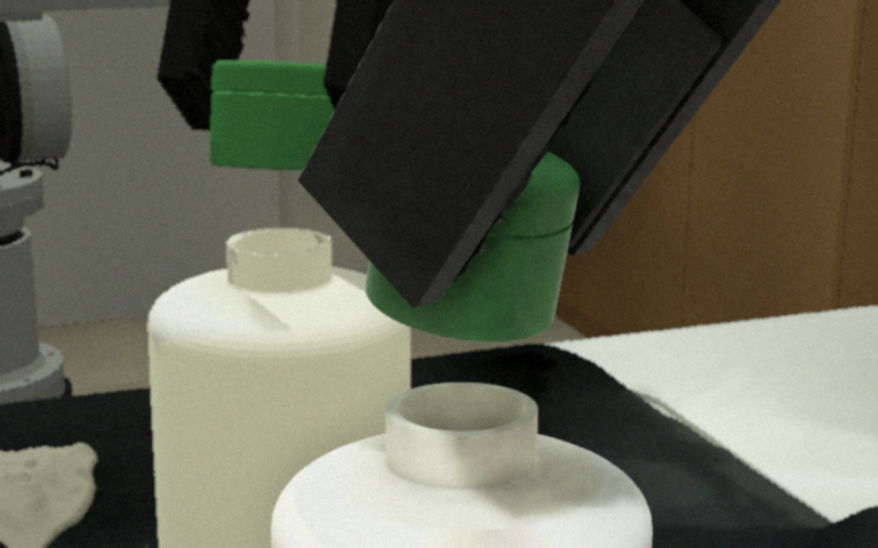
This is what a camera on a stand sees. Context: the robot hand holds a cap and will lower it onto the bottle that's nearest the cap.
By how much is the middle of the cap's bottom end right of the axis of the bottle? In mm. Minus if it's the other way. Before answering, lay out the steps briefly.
Bottom at (459, 302), bottle at (461, 406)
Gap along the axis ≈ 18.8 mm
Pushed straight on, it lands at (459, 407)
Its miss has a component of 2.3 px left
Scale that way ≈ 5.84 px/mm
Offset = 2.3 / 5.84 = 0.4 mm
=> -0.4

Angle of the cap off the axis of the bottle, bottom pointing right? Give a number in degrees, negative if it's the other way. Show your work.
Bottom at (459, 302)
10 mm back along its center line: (468, 246)
If it were straight, that would be at (460, 244)
The difference has a component of 8.9 px right
At about 6.05 px/mm, that's 8.9 / 6.05 = 1.5 mm
Its upper end leans asin(1.5 / 10) = 9° that way, so its bottom points left
=> -9

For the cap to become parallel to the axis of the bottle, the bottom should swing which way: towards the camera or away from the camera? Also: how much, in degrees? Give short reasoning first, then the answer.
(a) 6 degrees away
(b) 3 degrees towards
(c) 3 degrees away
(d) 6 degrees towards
Bottom at (459, 302)
10 mm back along its center line: (468, 246)
If it were straight, that would be at (460, 244)
The difference has a component of 1.5 px towards the camera
At about 1.48 px/mm, that's 1.5 / 1.48 = 1.0 mm
Its upper end leans asin(1.0 / 10) = 6° that way, so its bottom points away from the camera
=> d

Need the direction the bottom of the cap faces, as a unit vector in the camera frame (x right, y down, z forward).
[-0.15, 0.92, 0.36]

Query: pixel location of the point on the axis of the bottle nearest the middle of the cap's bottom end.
(462, 301)

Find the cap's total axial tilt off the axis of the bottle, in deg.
10 degrees
